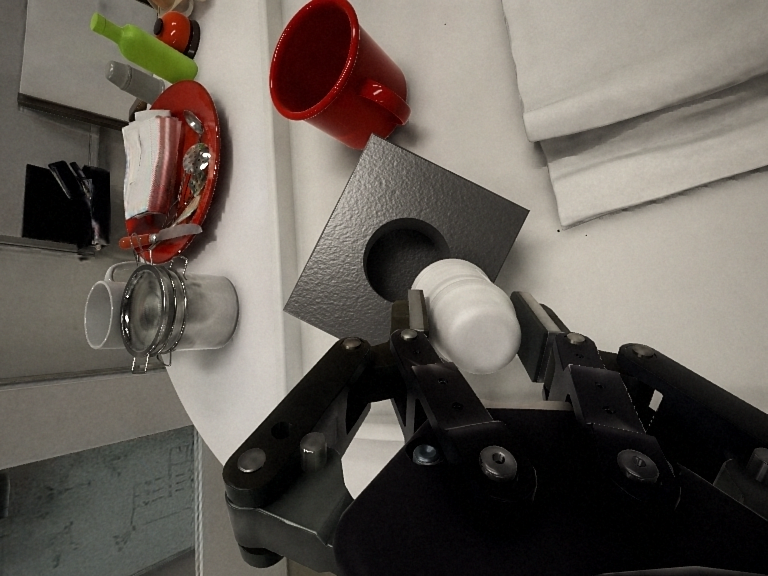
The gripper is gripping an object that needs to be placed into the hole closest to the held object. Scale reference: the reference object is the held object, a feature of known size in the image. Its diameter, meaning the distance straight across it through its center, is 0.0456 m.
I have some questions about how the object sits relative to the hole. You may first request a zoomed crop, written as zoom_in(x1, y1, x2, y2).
zoom_in(310, 170, 580, 440)
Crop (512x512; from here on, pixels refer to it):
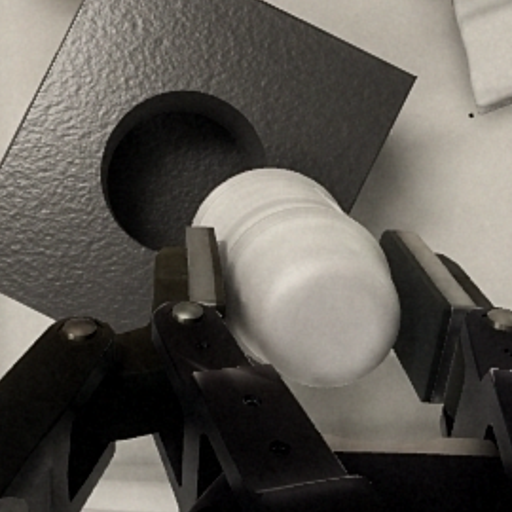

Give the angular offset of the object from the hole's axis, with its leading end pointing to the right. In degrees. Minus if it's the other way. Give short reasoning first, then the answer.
Leading end at x=267, y=247
50 mm back along its center line: x=304, y=293
If it were straight, that would be at x=307, y=250
The difference has a component of 2.5 px to the left
At about 4.63 px/mm, that's 2.5 / 4.63 = 0.5 mm
Its tail end leans asin(0.5 / 50) = 1° that way, so its leading end points to the right
Answer: 1

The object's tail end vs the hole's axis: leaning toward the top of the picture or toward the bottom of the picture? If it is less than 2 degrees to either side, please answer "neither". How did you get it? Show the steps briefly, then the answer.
Leading end at x=267, y=247
50 mm back along its center line: x=304, y=293
If it were straight, that would be at x=307, y=250
The difference has a component of 42.7 px toward the bottom of the picture
At about 4.63 px/mm, that's 42.7 / 4.63 = 9.2 mm
Its tail end leans asin(9.2 / 50) = 11° that way, so its leading end points toward the top of the picture
Answer: down

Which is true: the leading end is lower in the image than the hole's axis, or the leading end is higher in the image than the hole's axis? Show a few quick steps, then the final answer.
Leading end at x=267, y=247, hole at x=184, y=173
Gap along the axis ≈ 9.1 mm
Pushed straight in, it lands at x=262, y=247
Its miss has a component of 73.6 px toward the bottom of the picture
Scale that way ≈ 3.34 px/mm
Offset = 73.6 / 3.34 = 22.0 mm
Answer: lower

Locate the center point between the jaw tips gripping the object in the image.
x=293, y=264

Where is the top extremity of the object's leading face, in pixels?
x=269, y=167

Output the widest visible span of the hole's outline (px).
167

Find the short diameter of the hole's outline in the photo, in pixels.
166

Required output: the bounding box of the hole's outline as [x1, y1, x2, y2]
[100, 90, 267, 256]

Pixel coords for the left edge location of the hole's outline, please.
x=100, y=173

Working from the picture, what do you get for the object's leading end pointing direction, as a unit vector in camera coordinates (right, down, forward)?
[0.02, -0.17, 0.99]

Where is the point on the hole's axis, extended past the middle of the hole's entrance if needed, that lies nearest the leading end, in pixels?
x=185, y=170

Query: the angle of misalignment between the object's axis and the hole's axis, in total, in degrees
11
